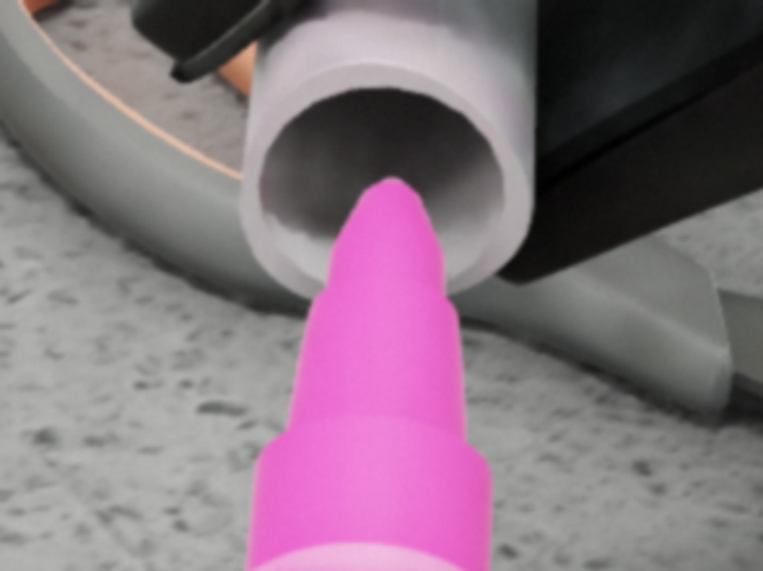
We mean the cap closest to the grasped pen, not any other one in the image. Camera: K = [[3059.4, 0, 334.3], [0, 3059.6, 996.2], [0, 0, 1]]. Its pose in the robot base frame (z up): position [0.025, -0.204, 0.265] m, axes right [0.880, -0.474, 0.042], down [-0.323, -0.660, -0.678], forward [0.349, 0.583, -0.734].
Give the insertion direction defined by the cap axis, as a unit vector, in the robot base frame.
[0.51, 0.86, 0.04]

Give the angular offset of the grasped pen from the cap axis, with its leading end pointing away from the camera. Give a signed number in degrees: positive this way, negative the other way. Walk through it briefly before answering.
If it were straight, the grasped pen would be seen about 35° from end-on
It's seen about 54° from end-on
Its back end leans 54 - 35 = 19° farther from the camera, so its leading end points closer to the camera
Final answer: -19

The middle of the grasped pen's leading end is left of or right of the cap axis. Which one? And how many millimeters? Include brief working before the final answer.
Leading end at (391, 185), cap at (381, 194)
Gap along the axis ≈ 0.5 mm
Pushed straight in, it lands at (392, 179)
Its miss has a component of 9.6 px right
Scale that way ≈ 19.71 px/mm
Offset = 9.6 / 19.71 = 0.5 mm
Final answer: 0.5 mm right

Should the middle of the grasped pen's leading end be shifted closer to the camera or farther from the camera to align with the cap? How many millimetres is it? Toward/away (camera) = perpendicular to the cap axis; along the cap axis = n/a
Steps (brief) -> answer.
Leading end at (391, 185), cap at (381, 194)
Gap along the axis ≈ 0.5 mm
Pushed straight in, it lands at (392, 179)
Its miss has a component of 15.6 px closer to the camera
Scale that way ≈ 16.76 px/mm
Offset = 15.6 / 16.76 = 0.9 mm
Final answer: 0.9 mm farther
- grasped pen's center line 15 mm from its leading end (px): (375, 441)
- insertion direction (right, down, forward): [0.05, -0.76, 0.65]
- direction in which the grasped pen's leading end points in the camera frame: [0.06, -0.93, 0.37]
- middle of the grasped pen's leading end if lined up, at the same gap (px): (381, 200)
